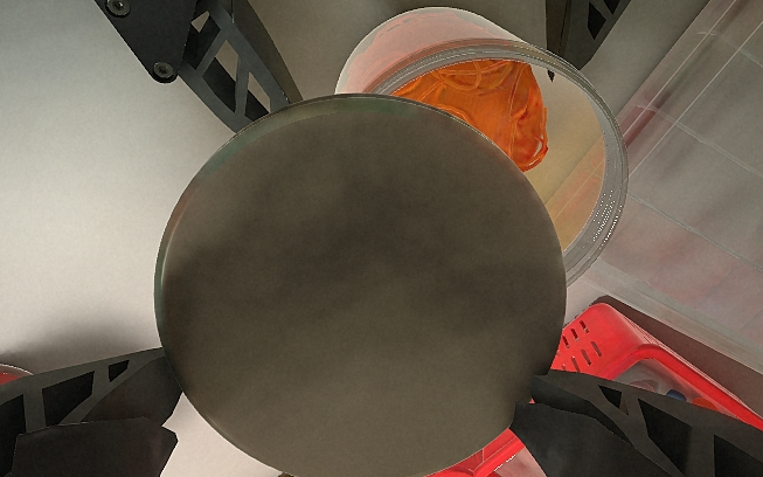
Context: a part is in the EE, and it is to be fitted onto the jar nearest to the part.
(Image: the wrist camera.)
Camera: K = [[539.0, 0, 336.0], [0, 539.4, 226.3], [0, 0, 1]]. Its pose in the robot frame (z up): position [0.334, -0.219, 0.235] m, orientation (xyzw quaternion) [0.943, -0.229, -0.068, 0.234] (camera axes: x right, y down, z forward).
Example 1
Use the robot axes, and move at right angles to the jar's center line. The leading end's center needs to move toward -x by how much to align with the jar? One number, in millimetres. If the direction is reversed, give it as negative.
-30.1

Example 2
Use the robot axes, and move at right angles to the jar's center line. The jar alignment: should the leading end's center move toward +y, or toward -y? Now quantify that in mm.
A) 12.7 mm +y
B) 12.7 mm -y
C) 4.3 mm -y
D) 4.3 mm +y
B

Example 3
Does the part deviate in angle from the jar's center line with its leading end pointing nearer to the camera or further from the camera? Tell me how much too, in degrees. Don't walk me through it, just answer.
further, 14°

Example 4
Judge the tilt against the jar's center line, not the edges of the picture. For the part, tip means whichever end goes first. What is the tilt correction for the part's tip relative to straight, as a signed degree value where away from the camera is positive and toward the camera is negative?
-14°

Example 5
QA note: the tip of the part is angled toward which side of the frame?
Left

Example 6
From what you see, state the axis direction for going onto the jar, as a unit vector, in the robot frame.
[0.00, 0.00, -1.00]

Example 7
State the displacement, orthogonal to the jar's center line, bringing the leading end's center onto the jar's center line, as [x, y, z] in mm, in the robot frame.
[30.1, -12.7, 0.0]
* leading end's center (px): (357, 294)
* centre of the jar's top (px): (475, 206)
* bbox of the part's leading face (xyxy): [163, 93, 554, 463]
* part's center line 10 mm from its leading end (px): (357, 312)
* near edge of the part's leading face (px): (300, 101)
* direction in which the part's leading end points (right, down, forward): [0.03, -0.24, 0.97]
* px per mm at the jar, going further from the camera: 3.2
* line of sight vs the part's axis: 21°
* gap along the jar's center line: 38.2 mm
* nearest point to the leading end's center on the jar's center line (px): (512, 285)
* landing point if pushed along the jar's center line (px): (355, 213)
